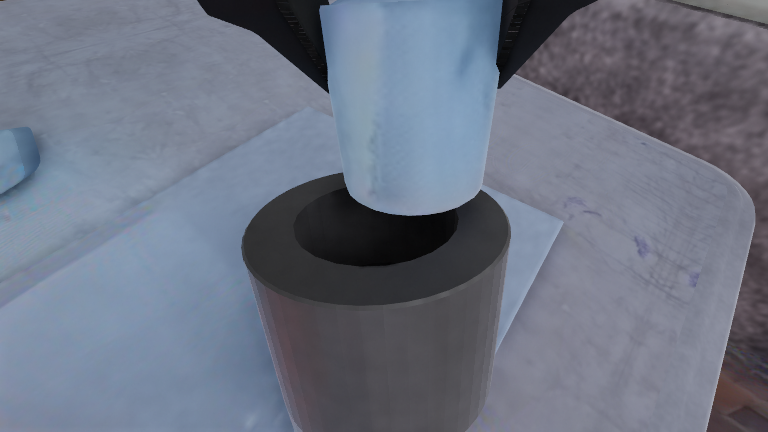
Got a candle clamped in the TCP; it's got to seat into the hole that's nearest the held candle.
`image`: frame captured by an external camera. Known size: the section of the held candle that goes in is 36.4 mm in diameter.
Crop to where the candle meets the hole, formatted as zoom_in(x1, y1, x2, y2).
zoom_in(210, 0, 580, 370)
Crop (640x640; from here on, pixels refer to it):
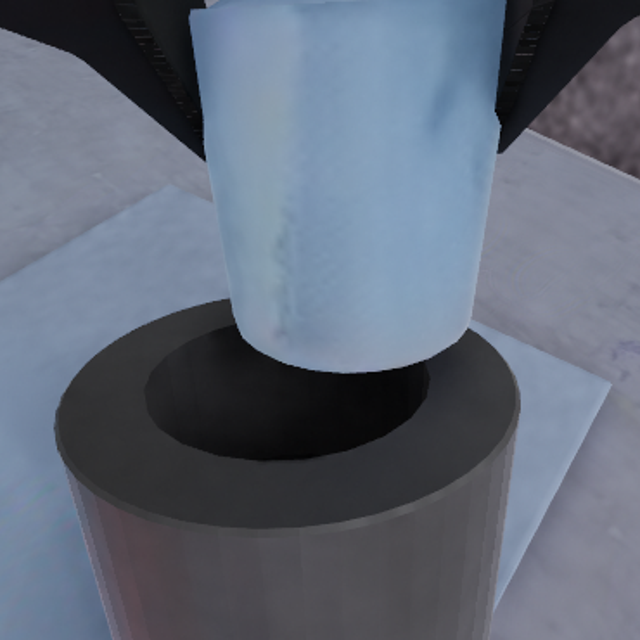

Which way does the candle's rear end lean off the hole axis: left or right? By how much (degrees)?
0°

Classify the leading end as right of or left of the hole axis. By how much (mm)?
right, 9.5 mm

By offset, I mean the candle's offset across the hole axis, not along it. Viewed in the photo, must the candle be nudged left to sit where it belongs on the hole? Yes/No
Yes

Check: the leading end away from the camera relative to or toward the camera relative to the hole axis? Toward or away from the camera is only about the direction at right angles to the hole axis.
away
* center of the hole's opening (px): (286, 375)
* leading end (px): (351, 321)
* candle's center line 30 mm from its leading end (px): (349, 98)
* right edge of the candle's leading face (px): (466, 316)
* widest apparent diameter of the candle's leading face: 232 px
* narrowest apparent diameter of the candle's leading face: 100 px
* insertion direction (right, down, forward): [0.05, 0.87, 0.49]
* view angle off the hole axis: 60°
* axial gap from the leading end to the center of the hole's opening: 3.7 mm
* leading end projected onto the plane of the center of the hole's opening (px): (351, 343)
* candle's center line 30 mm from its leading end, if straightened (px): (348, 98)
